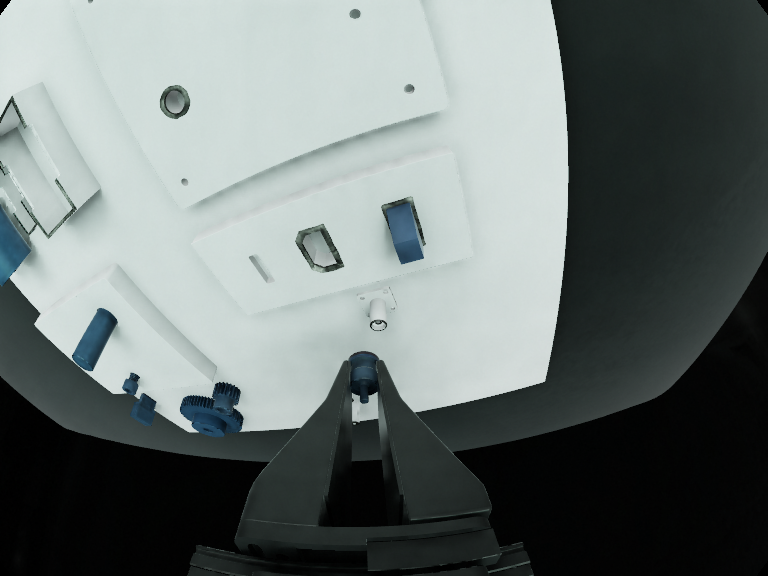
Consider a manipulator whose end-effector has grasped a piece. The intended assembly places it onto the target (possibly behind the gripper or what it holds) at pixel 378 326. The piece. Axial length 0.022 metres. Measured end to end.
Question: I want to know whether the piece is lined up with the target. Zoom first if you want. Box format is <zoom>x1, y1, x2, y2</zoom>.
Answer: <zoom>290, 280, 420, 410</zoom>
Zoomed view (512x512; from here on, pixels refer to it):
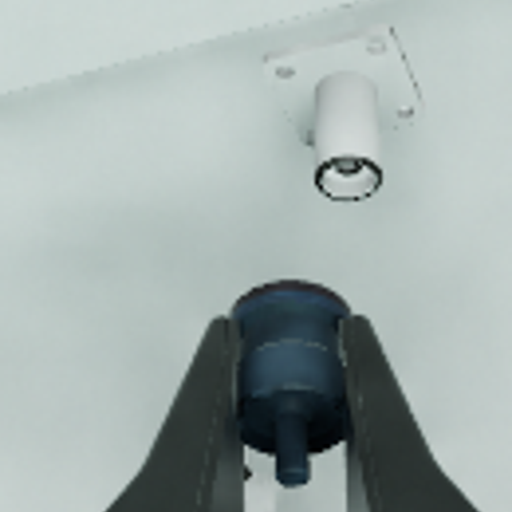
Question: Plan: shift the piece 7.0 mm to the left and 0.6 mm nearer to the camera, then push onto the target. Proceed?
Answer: Not yet. That move goes the wrong way. Swing the piece's rear end 7° further from the camera, pivoting on its leading end. Move the piece 7.0 mm to the right and 0.6 mm nearer to the camera. Then guide it straight on.
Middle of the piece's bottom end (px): (290, 319)
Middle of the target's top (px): (348, 181)
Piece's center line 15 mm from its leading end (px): (292, 426)
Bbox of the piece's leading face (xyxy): [227, 276, 353, 359]
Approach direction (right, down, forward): [-0.03, -0.69, 0.73]
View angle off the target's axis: 50°
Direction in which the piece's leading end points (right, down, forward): [-0.05, -0.59, 0.81]
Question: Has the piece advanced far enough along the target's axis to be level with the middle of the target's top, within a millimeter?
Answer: No
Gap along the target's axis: 19.7 mm
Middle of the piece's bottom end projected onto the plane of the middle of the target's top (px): (291, 185)
